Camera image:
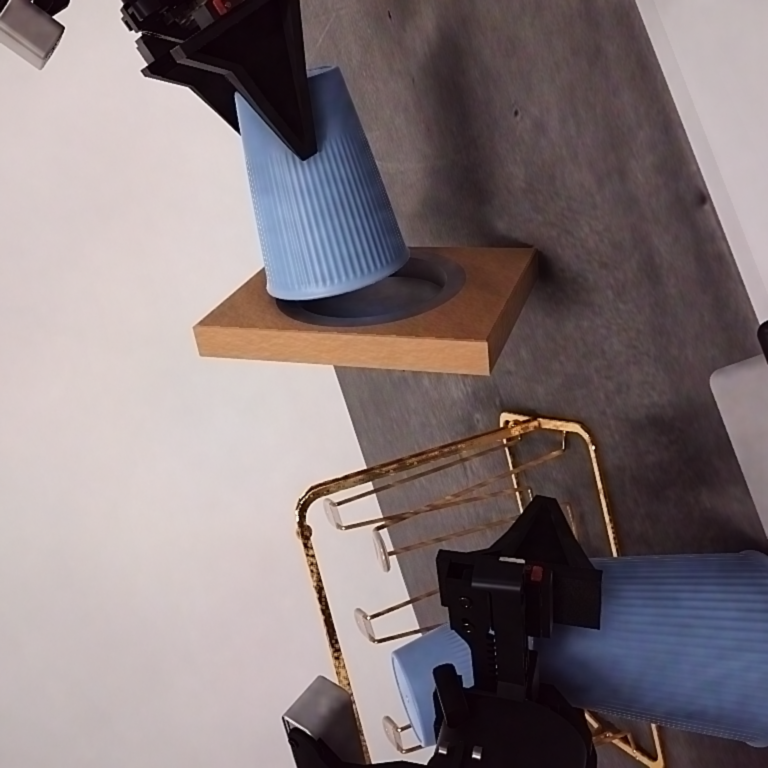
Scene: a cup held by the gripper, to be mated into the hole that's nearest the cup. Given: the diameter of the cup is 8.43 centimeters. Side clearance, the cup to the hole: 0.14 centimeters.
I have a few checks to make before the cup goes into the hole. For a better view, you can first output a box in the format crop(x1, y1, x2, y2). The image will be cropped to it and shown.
crop(90, 10, 500, 420)
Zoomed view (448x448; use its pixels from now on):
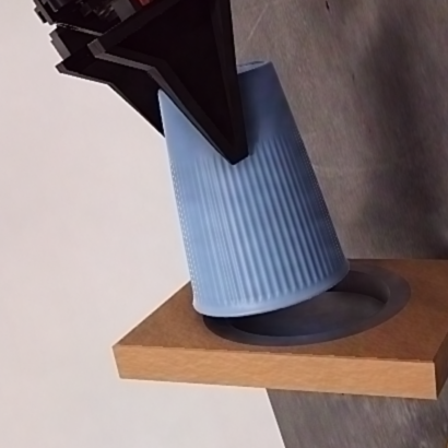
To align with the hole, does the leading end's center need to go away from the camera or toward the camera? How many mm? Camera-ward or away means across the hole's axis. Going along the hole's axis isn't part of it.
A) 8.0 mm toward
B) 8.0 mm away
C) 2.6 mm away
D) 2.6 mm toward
A
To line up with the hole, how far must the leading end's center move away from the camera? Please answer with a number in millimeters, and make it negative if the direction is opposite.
-8.0
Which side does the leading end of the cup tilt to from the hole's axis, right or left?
right
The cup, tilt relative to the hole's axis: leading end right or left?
right
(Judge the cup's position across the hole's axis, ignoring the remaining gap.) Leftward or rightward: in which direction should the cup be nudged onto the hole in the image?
Rightward
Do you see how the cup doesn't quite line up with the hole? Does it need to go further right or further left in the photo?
It needs to go further right.
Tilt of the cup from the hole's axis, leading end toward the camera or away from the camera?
toward
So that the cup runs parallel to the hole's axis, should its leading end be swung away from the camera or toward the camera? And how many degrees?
3° away
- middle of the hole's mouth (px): (306, 300)
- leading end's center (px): (271, 285)
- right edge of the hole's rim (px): (388, 288)
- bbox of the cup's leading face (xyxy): [194, 255, 350, 318]
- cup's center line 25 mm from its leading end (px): (259, 239)
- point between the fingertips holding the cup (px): (223, 158)
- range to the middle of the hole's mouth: 48.9 cm
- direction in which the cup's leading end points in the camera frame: [0.23, 0.87, 0.43]
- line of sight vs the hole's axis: 68°
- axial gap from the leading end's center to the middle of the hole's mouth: 8.1 mm
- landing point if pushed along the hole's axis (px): (273, 299)
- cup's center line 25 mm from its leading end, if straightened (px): (264, 239)
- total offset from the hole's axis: 18.6 mm
